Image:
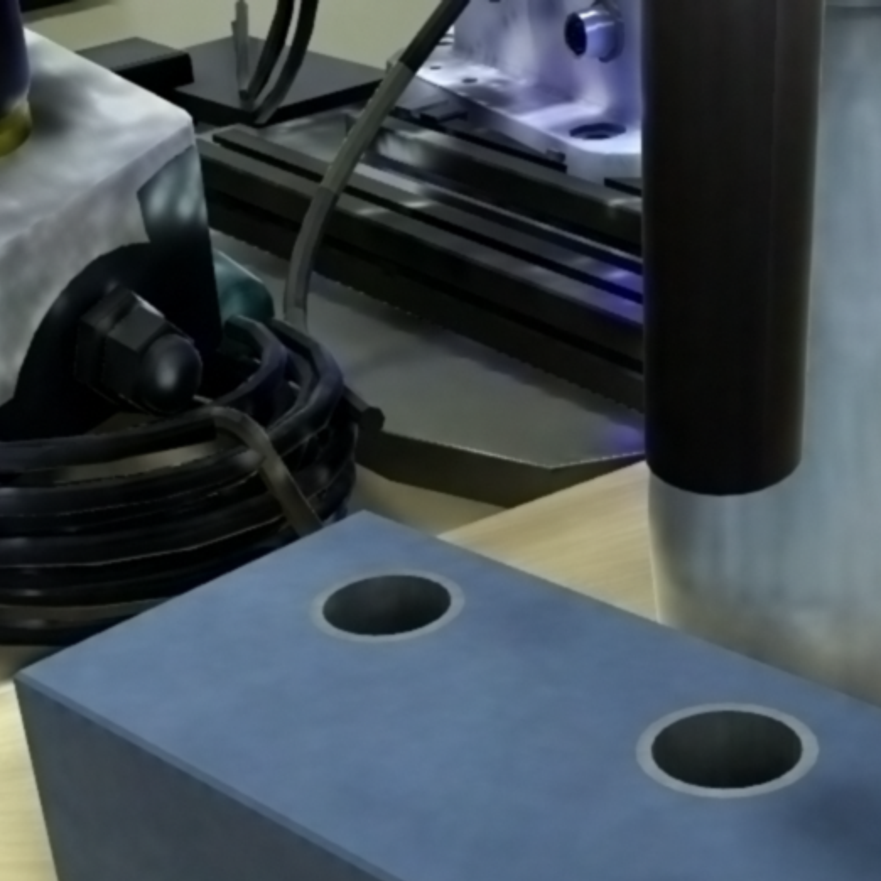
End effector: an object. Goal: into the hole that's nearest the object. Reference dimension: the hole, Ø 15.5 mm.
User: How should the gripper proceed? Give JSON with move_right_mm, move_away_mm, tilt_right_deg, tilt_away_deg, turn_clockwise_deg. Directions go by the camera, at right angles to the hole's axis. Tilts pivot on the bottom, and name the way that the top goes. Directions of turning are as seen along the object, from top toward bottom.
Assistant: {"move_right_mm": 0.2, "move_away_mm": 0.1, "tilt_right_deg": -1, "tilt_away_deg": 7, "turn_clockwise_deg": 0}

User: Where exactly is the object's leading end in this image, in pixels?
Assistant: [723, 458]

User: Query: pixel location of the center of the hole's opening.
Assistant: [726, 748]

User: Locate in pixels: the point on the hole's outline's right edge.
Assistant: [803, 747]

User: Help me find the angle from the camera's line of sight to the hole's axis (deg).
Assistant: 59 deg

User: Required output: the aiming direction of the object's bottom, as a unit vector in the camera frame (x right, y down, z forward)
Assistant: [0.08, 0.75, 0.65]

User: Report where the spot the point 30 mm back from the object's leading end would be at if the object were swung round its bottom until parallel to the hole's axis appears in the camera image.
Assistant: [722, 137]

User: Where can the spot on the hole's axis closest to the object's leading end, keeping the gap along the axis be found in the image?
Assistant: [725, 457]

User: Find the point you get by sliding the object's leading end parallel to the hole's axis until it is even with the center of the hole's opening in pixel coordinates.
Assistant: [724, 748]
